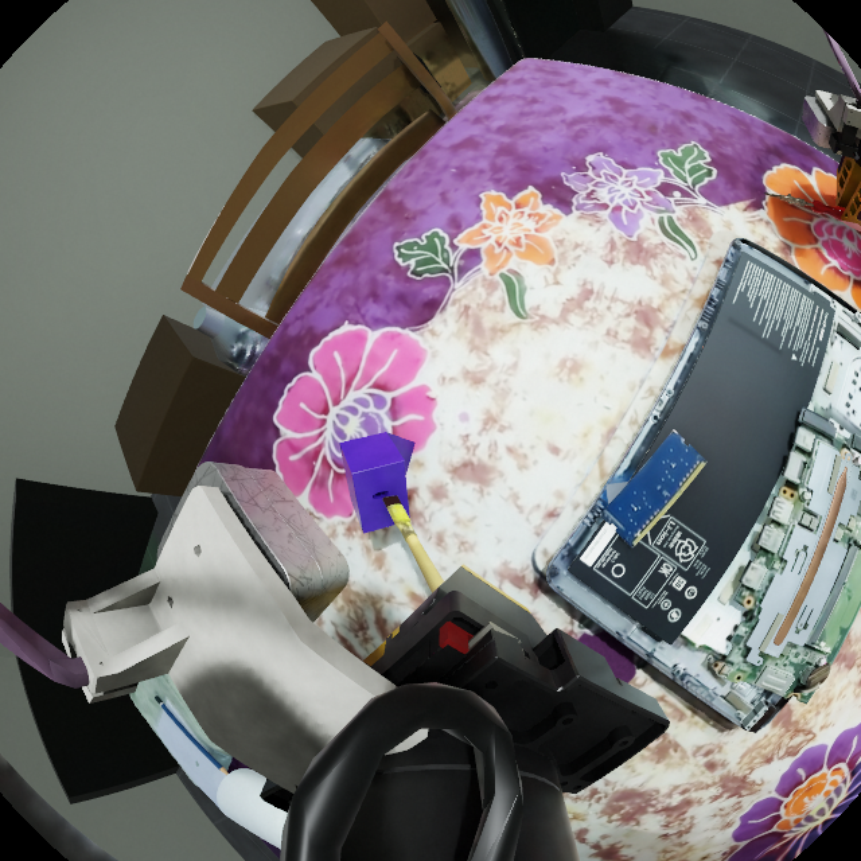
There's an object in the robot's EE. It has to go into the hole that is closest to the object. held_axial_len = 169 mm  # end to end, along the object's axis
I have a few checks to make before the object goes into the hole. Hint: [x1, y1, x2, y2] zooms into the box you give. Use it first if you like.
[330, 420, 470, 560]
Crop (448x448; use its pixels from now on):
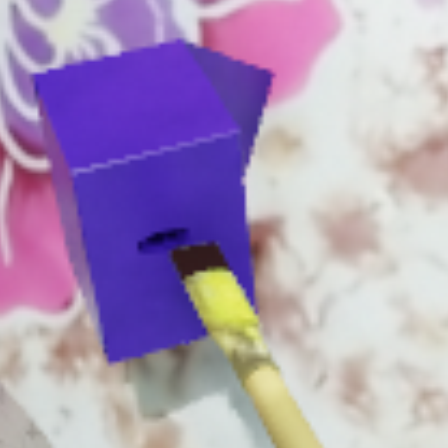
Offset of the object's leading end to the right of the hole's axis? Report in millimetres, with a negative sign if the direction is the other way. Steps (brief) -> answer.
Leading end at x=192, y=248, hole at x=163, y=241
Gap along the axis ≈ 4.2 mm
Pushed straight in, it lands at x=186, y=236
Its miss has a component of 22.1 px to the right
Scale that way ≈ 4.99 px/mm
Offset = 22.1 / 4.99 = 4.4 mm
Final answer: 4.4
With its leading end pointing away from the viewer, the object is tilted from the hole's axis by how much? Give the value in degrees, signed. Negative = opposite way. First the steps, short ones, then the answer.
If it were straight, the object would be seen about 40° from end-on
It's seen about 39° from end-on
Its rear end leans 40 - 39 = 1° toward the viewer, so its leading end points away from the viewer
Final answer: 1
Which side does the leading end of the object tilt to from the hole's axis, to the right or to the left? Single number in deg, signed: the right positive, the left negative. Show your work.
Leading end at x=192, y=248
50 mm back along its center line: x=281, y=415
If it were straight, that would be at x=282, y=418
The difference has a component of 0.0 px to the left
At about 5.97 px/mm, that's 0.0 / 5.97 = 0.0 mm
Its rear end leans asin(0.0 / 50) = 0° that way
Final answer: 0
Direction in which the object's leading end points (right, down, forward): [-0.37, -0.42, 0.82]
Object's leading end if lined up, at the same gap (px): x=169, y=253
